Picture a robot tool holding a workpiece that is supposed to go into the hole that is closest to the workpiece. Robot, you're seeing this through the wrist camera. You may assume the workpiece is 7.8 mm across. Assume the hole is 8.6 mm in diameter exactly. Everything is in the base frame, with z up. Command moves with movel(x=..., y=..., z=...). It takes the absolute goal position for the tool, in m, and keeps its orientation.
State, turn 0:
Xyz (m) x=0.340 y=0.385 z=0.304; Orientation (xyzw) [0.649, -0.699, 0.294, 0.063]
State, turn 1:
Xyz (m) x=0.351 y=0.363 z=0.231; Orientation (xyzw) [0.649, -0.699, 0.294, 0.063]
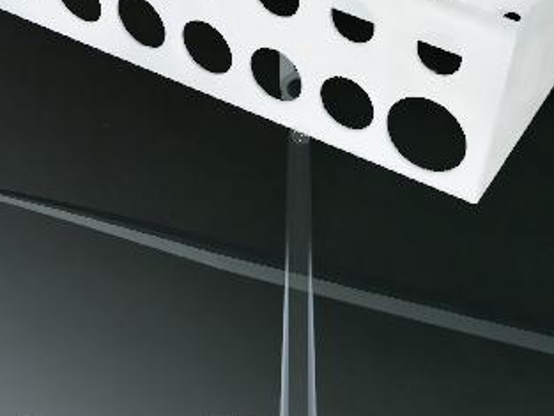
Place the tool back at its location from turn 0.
movel(x=0.340, y=0.385, z=0.304)

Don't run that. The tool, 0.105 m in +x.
movel(x=0.456, y=0.363, z=0.231)
